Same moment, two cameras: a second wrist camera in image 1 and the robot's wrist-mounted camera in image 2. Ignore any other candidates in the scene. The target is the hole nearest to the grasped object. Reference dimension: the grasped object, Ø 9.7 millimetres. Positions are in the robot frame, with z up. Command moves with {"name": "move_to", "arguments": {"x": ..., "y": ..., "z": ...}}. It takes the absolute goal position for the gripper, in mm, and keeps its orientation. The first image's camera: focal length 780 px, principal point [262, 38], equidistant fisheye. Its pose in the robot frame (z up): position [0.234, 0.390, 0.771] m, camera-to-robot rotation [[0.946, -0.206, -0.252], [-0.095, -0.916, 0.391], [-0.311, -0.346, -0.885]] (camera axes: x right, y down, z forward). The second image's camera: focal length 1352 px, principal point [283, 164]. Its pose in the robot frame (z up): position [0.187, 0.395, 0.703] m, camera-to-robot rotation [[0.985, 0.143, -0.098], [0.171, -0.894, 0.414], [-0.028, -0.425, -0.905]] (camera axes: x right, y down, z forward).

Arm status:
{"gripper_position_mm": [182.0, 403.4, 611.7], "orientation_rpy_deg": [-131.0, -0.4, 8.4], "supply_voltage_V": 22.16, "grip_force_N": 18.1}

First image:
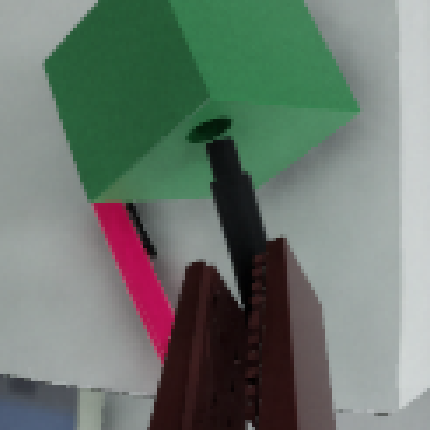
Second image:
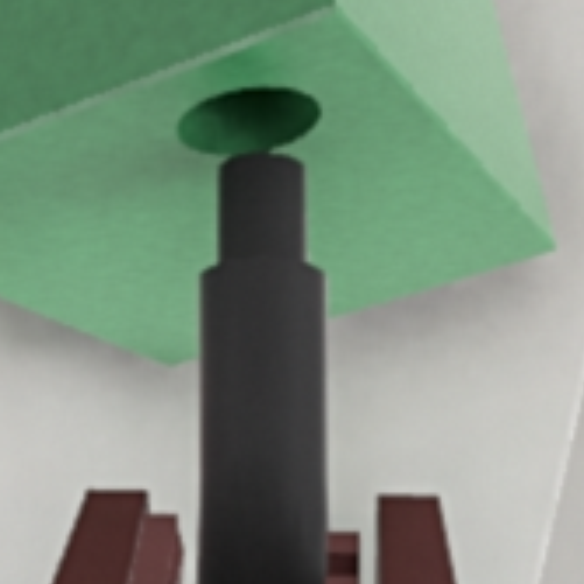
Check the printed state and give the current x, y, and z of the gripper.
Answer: [182.0, 403.4, 611.7]
